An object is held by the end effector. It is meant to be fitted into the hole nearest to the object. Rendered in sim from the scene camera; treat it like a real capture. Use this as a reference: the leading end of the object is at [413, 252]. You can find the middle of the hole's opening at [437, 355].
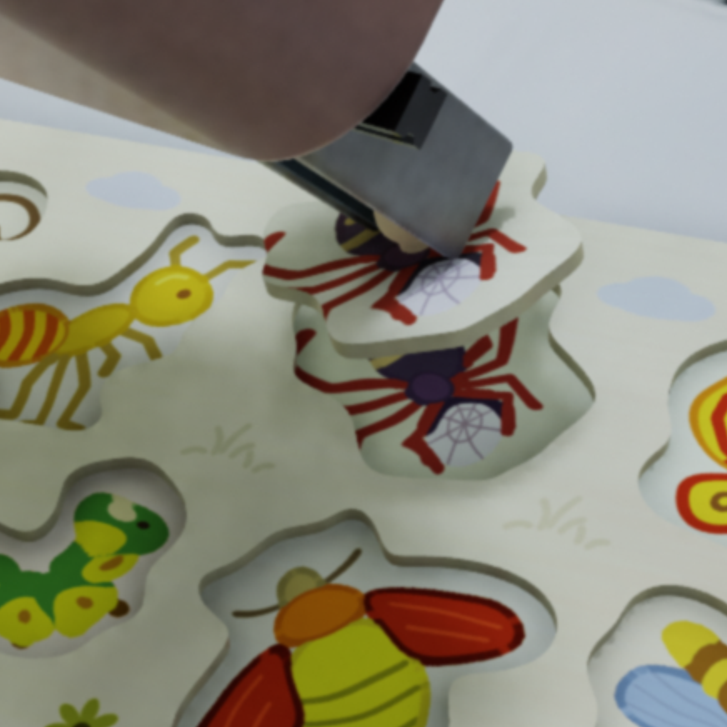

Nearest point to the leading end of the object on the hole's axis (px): [438, 247]
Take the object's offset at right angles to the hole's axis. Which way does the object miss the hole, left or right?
left
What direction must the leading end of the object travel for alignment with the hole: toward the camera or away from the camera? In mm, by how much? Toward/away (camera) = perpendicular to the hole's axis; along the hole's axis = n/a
Away, 1 mm
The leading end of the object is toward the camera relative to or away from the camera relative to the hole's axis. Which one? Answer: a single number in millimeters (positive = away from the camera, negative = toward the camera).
-1
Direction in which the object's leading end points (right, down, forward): [0.29, 0.72, 0.63]
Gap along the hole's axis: 30 mm
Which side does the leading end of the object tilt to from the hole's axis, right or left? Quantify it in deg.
Right, 11°
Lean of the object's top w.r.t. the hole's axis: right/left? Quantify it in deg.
Left, 11°
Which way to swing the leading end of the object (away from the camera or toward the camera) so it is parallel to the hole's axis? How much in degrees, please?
Away, 11°
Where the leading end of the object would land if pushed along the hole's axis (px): [414, 360]
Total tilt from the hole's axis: 16°
